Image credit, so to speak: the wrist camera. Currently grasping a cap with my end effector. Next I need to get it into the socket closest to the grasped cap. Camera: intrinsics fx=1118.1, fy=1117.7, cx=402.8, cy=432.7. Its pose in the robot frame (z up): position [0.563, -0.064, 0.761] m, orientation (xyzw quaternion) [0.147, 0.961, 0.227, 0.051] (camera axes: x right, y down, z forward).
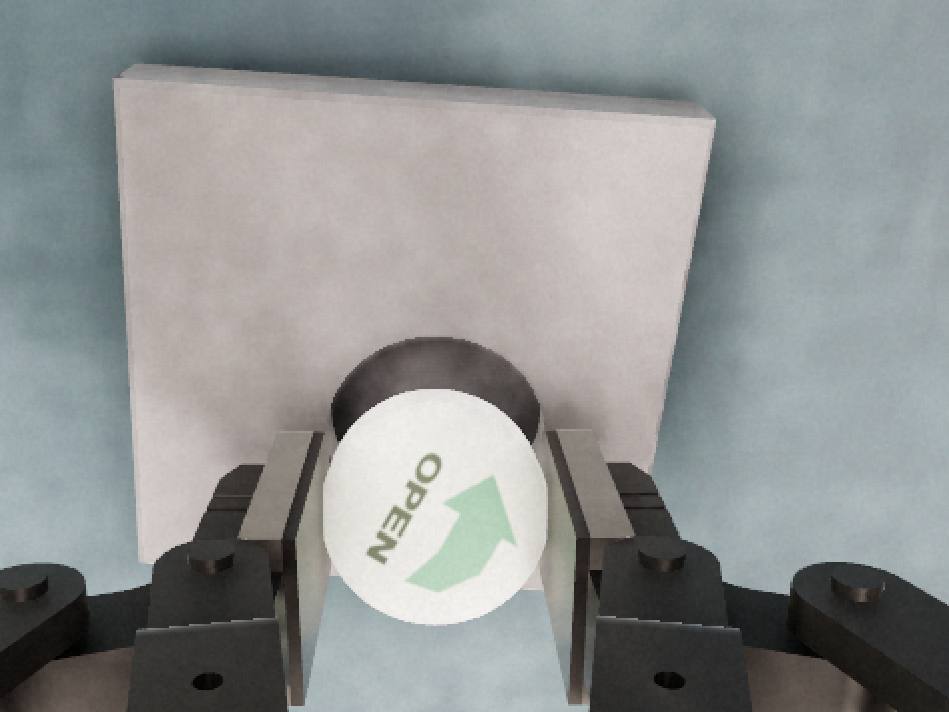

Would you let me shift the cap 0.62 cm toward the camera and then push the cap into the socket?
Not yet. Tilt the cap's back end 19° away from the camera, pivoting on its leading end. Then make that move, and push it straight in.
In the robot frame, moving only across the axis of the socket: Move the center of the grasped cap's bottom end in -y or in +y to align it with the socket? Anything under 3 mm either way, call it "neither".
-y
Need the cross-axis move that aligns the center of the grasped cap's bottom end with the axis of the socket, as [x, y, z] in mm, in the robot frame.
[-1.9, -5.9, 0.0]
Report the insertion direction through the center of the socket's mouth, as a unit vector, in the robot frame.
[0.00, 0.00, -1.00]
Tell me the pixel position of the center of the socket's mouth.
(435, 437)
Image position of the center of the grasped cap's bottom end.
(434, 495)
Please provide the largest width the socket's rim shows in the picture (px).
217 px
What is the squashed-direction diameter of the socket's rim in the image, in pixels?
193 px
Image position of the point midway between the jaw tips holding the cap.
(434, 510)
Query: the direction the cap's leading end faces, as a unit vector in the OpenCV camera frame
[0.02, -0.14, 0.99]
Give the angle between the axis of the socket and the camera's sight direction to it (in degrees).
27°
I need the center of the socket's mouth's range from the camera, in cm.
17.0 cm
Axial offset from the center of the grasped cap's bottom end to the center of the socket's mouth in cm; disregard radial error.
0.70 cm
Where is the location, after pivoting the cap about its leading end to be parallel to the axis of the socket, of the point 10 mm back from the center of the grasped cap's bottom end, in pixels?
(433, 531)
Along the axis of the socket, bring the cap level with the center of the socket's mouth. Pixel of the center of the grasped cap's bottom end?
(434, 473)
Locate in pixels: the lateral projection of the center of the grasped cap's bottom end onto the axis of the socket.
(434, 459)
